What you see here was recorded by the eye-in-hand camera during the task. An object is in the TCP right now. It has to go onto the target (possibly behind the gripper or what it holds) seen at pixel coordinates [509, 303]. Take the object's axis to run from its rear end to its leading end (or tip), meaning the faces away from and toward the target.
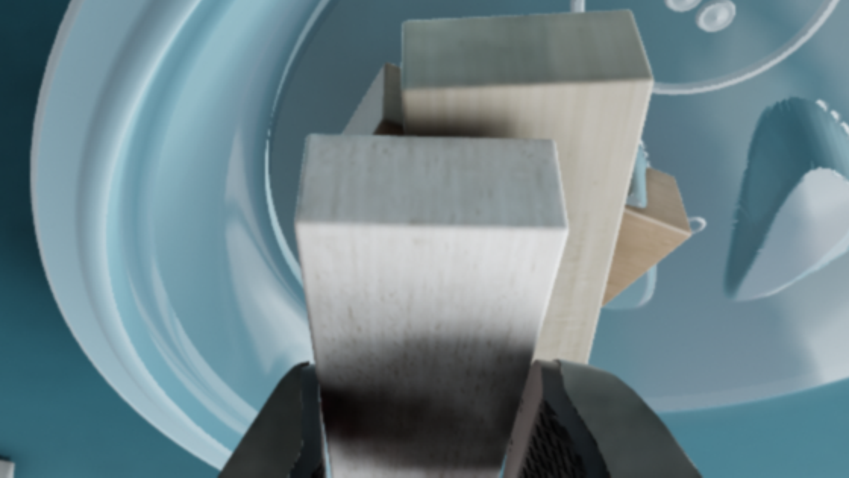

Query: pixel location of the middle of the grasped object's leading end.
(419, 332)

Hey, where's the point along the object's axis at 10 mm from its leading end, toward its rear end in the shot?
(418, 388)

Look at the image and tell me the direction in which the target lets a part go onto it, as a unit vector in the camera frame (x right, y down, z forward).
[0.02, -0.75, 0.66]

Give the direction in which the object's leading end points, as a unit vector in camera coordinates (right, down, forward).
[0.03, -0.76, 0.65]

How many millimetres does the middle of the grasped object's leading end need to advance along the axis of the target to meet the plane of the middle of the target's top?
3 mm

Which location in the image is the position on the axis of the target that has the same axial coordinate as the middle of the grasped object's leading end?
(511, 319)

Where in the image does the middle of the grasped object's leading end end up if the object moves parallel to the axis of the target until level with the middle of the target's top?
(419, 317)

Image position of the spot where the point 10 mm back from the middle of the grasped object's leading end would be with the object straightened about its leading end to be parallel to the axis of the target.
(419, 388)

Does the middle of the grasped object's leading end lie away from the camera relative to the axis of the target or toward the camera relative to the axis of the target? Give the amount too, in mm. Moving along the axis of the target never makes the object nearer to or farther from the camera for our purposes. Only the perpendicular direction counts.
Away, 3 mm

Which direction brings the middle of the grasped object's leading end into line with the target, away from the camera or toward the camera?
Toward

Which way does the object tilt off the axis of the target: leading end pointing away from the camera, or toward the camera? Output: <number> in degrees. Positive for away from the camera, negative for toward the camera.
-1

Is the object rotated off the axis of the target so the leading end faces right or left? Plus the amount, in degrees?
Right, 1°

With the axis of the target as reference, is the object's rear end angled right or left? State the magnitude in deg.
Left, 1°

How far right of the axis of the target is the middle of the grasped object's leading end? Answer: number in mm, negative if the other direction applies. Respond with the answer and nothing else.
-15

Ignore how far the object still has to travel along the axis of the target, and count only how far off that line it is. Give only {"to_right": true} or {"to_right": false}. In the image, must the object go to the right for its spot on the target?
{"to_right": true}

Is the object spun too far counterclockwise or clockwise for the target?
Clockwise
